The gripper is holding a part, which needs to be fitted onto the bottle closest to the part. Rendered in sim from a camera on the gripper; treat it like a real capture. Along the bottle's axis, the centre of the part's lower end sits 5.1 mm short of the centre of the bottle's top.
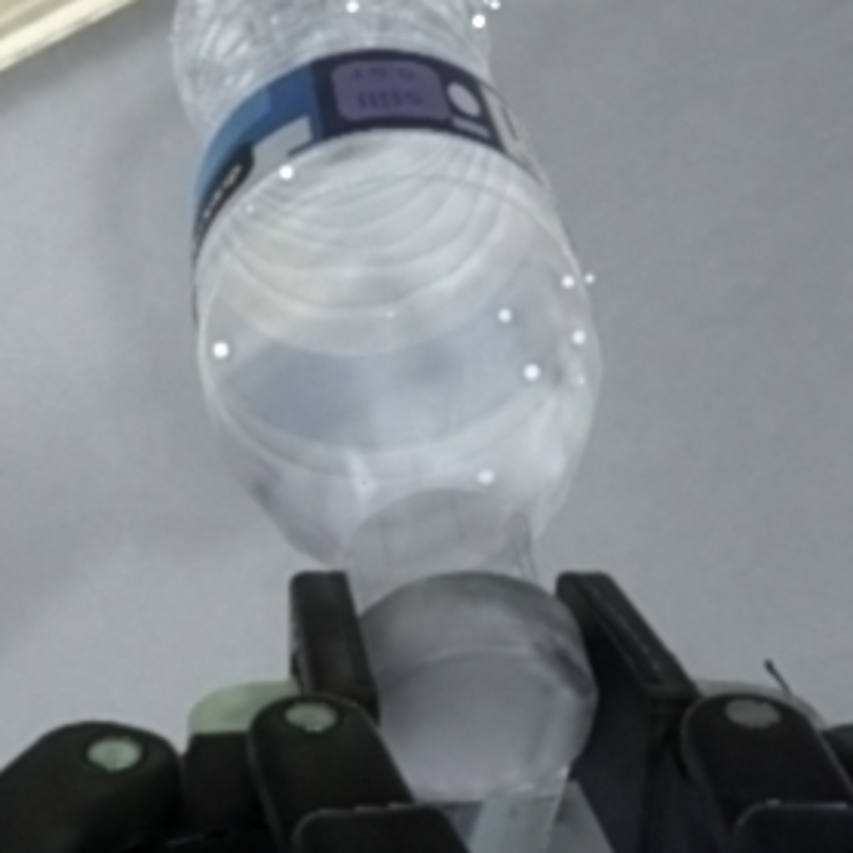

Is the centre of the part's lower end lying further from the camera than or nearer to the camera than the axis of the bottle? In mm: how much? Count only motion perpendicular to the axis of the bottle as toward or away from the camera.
further, 2 mm
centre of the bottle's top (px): (449, 609)
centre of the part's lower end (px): (457, 651)
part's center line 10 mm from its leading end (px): (470, 716)
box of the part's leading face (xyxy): [337, 566, 578, 727]
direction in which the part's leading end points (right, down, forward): [-0.03, -0.64, 0.77]
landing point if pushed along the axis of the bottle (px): (450, 620)
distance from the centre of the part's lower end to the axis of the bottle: 2 mm
